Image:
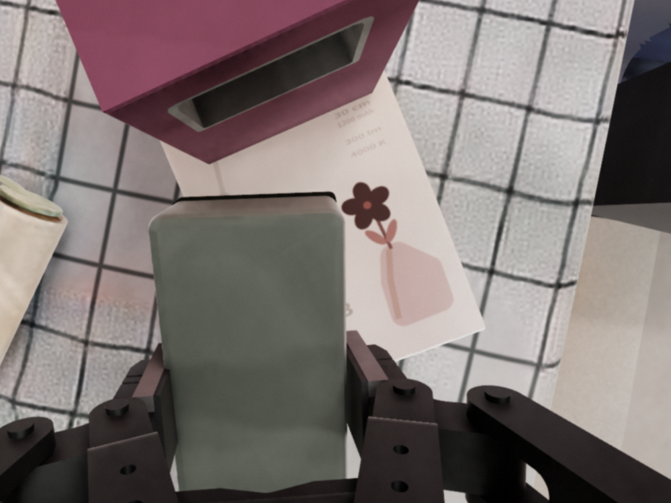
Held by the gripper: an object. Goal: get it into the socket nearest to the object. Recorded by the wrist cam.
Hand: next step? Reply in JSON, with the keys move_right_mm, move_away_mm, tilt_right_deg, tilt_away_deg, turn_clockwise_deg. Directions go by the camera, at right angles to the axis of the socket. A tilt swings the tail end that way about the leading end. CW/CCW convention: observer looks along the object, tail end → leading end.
{"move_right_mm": 18.1, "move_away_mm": 2.8, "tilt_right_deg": 20, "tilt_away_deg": -14, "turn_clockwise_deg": 2}
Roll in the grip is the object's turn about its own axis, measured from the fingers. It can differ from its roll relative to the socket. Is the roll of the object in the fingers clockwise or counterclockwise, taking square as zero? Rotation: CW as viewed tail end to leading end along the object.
counterclockwise
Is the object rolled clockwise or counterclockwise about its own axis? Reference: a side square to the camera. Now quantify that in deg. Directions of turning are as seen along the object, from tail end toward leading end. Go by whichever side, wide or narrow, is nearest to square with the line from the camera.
7° counterclockwise
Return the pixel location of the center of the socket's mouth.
(272, 82)
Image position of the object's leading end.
(249, 201)
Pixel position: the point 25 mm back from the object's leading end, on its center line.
(254, 288)
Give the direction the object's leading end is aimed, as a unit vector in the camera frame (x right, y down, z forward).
[-0.05, -0.97, -0.26]
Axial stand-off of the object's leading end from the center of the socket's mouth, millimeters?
27.4 mm
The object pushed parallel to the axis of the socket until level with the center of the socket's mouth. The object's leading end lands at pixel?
(210, 106)
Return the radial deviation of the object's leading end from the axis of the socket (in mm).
18.3
